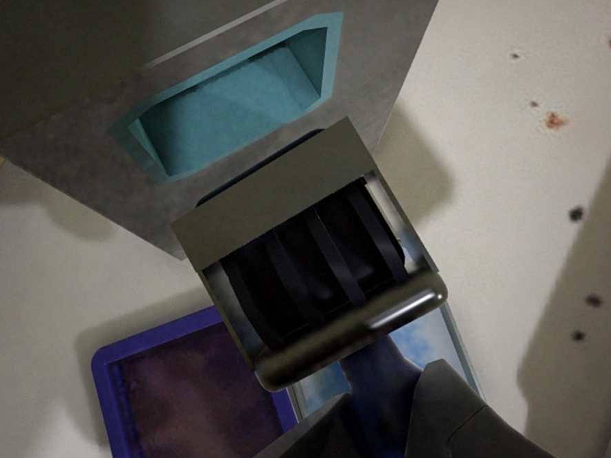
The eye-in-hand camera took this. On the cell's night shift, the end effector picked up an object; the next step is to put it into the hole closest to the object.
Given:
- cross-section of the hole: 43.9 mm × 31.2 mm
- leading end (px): (260, 167)
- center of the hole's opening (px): (239, 110)
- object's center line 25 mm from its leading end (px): (317, 267)
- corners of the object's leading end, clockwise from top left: (187, 202), (322, 119), (326, 136), (209, 206)
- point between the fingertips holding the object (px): (403, 388)
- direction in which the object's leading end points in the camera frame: [-0.49, -0.87, 0.08]
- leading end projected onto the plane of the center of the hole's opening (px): (230, 116)
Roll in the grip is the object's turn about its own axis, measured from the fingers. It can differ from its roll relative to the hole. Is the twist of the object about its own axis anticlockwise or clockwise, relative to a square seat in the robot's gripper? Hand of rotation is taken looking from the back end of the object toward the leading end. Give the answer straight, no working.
clockwise
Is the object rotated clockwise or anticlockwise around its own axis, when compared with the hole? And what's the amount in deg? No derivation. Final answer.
12 deg anticlockwise
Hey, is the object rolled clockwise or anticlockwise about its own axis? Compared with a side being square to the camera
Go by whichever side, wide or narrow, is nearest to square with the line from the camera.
anticlockwise
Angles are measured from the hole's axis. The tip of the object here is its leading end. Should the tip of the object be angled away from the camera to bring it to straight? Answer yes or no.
yes
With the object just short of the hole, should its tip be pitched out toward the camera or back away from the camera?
Back away from the camera
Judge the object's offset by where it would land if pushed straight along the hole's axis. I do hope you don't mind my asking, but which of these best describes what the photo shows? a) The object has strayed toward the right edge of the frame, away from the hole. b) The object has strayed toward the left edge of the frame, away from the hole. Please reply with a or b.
b
